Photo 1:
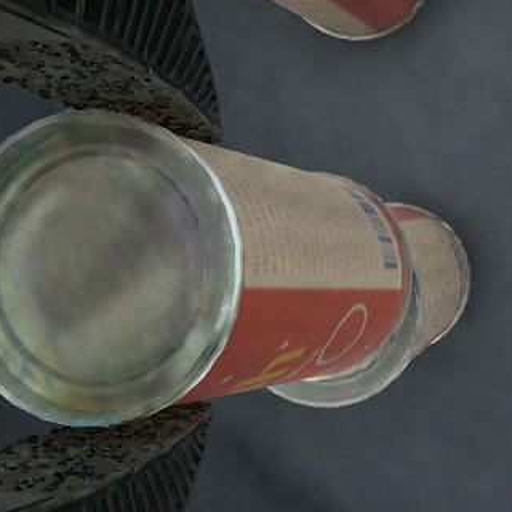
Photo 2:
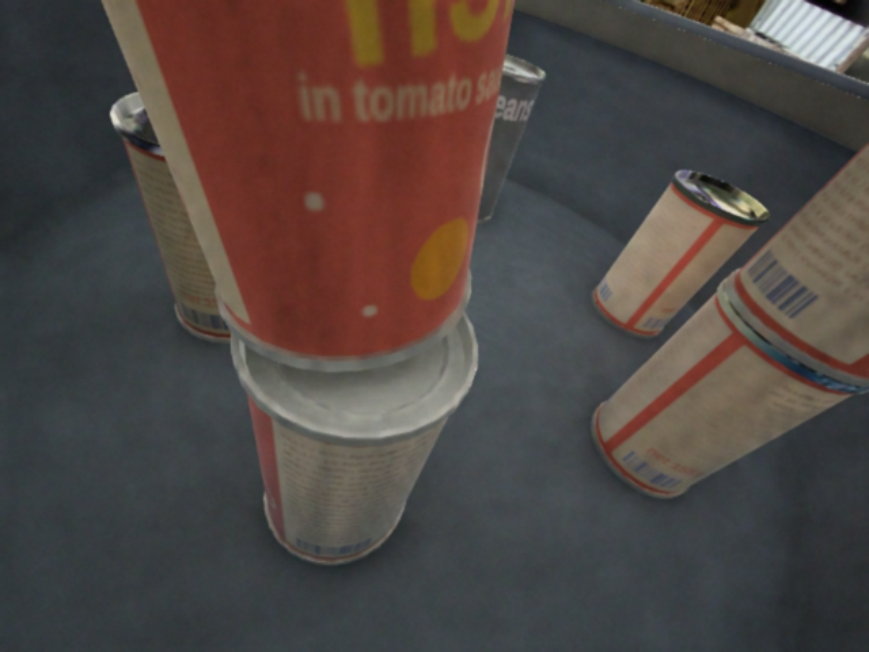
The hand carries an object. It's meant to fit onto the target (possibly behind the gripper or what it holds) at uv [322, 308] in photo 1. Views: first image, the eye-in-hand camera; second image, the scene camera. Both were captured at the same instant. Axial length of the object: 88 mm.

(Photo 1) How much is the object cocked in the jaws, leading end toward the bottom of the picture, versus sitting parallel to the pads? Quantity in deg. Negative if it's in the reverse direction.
0
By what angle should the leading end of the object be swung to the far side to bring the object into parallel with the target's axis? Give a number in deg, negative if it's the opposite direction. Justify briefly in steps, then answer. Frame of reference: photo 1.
Leading end at (313, 276)
50 mm back along its center line: (208, 272)
If it were straight, that would be at (239, 298)
The difference has a component of 21.0 px to the far side
At about 4.98 px/mm, that's 21.0 / 4.98 = 4.2 mm
Its rear end leans asin(4.2 / 50) = 5° that way, so its leading end points to the near side
So: 5
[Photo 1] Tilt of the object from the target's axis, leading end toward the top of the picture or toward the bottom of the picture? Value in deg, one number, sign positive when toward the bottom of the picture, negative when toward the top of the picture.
8
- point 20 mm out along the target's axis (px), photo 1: (298, 318)
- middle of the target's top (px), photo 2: (364, 327)
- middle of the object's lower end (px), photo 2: (350, 278)
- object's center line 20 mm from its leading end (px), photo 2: (342, 188)
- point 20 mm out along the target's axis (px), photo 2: (376, 251)
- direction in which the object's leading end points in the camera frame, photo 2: [-0.08, 0.71, 0.70]
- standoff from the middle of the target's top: 6.6 mm
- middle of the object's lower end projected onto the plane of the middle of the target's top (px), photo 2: (348, 300)
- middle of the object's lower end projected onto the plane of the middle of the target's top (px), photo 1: (321, 274)
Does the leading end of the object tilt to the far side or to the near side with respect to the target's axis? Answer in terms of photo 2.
near side
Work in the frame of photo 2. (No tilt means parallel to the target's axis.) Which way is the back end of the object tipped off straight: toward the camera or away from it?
The back end is tipped away from the camera.
